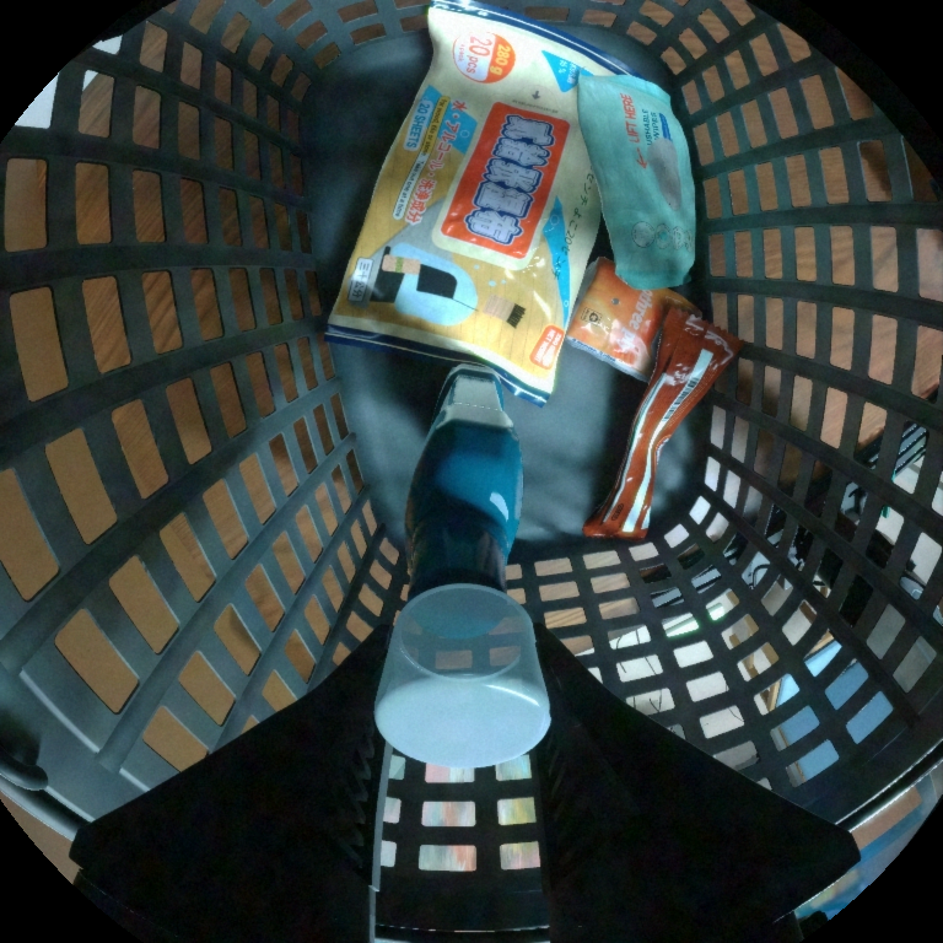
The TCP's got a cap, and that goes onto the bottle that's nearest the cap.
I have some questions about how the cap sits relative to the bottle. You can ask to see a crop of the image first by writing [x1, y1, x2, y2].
[300, 520, 610, 830]
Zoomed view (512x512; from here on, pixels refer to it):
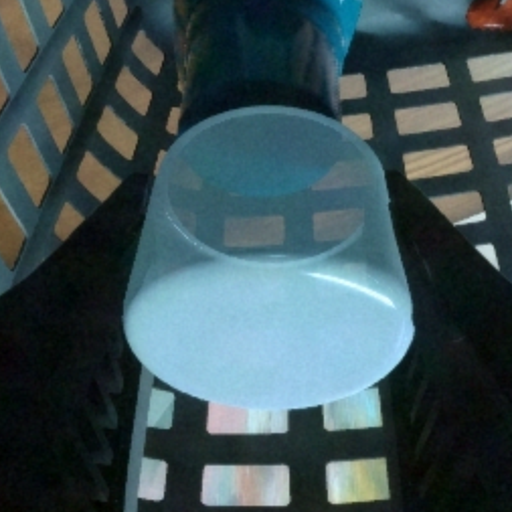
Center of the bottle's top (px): (259, 148)
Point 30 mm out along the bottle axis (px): (252, 315)
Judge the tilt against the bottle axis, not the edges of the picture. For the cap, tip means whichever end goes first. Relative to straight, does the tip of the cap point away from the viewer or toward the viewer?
away
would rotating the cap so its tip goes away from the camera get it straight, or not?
no
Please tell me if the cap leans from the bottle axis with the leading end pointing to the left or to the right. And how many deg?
0.0°
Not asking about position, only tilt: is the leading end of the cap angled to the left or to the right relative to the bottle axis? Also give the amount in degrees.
0.0°
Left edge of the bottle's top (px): (175, 144)
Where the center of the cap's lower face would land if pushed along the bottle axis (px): (271, 149)
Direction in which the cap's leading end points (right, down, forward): [0.00, -0.32, 0.95]
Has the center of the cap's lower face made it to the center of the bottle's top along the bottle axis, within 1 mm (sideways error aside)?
No
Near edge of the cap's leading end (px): (274, 102)
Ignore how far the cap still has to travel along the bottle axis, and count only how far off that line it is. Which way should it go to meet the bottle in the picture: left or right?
Left
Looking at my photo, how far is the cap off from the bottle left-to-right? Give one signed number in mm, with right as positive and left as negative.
+2 mm
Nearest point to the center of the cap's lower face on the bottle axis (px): (257, 194)
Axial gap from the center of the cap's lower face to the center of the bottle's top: 10 mm
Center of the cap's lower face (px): (270, 195)
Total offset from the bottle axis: 2 mm
